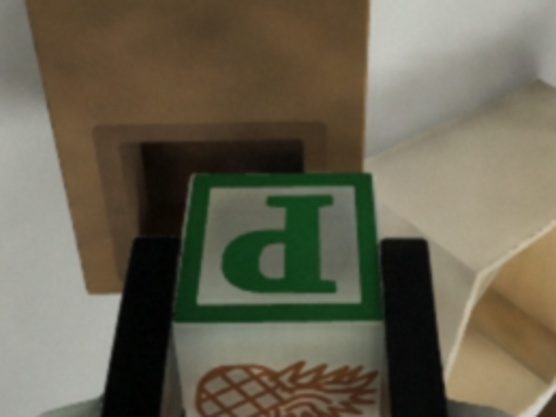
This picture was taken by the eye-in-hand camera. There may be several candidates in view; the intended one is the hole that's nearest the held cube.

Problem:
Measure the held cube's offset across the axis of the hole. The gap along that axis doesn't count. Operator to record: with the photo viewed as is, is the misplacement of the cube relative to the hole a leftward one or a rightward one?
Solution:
Rightward
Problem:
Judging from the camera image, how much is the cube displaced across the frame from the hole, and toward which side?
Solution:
12.3 mm toward the right
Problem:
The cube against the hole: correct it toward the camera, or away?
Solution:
away
